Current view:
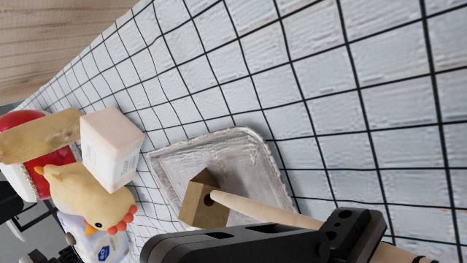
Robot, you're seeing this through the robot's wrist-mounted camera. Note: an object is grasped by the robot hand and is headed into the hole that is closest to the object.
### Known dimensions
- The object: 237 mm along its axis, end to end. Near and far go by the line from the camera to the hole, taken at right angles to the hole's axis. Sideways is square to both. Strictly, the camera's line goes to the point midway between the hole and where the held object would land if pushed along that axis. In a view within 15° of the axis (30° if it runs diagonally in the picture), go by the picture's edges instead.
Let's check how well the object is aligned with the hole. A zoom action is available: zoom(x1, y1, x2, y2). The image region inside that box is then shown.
zoom(170, 140, 270, 240)
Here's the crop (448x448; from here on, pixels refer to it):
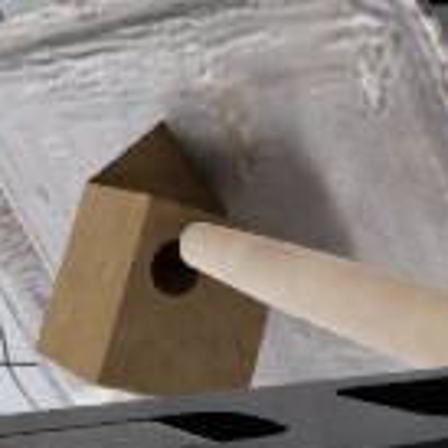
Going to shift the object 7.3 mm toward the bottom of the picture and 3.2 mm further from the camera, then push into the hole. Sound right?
Not yet. Tilt the object's back end 2° toward the top of the picture and 6° further from the camera, pivoting on its leading end. Then make that move, and guide it straight in.
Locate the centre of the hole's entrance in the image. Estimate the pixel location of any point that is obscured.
[176, 267]
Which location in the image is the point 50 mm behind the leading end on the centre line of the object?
[282, 274]
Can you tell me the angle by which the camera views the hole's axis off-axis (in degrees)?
29°
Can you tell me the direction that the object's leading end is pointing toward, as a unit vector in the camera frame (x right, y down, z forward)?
[-0.44, 0.09, 0.89]
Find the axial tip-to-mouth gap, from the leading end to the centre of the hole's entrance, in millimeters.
14.0 mm
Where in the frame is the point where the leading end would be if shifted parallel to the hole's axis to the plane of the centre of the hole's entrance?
[174, 237]
